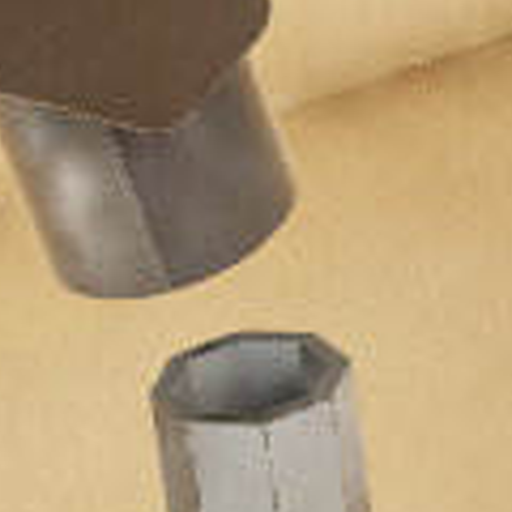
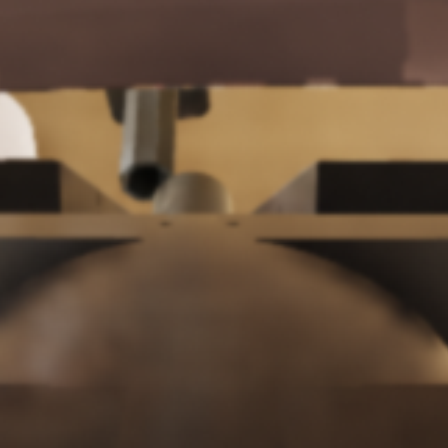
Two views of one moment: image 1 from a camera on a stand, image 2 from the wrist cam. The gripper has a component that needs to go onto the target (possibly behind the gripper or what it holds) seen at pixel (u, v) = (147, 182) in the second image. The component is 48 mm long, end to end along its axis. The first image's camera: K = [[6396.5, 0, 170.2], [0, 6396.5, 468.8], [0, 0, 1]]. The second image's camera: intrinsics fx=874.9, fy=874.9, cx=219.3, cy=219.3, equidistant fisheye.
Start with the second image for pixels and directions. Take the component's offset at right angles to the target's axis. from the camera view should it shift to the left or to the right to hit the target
to the left
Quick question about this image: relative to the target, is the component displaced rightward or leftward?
It's displaced rightward.
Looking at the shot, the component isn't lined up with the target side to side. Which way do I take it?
Left
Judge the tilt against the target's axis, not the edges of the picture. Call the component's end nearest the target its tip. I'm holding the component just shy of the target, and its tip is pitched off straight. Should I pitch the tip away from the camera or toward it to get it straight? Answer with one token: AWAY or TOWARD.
TOWARD
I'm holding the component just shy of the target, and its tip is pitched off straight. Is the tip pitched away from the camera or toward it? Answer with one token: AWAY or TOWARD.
AWAY
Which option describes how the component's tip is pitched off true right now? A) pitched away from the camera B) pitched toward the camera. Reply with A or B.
A
